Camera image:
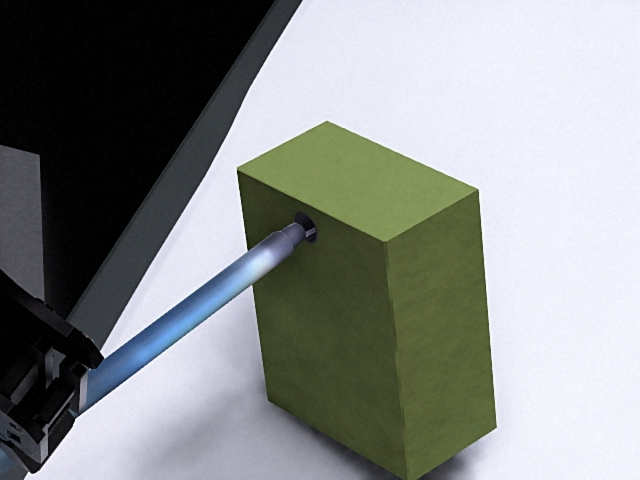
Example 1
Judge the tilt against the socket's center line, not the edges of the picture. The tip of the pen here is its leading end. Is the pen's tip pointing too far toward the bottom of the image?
No
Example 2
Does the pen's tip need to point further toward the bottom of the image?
Yes
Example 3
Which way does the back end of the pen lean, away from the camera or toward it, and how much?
Toward the camera, 2 degrees.
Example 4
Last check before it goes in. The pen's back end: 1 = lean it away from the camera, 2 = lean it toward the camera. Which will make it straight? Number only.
1
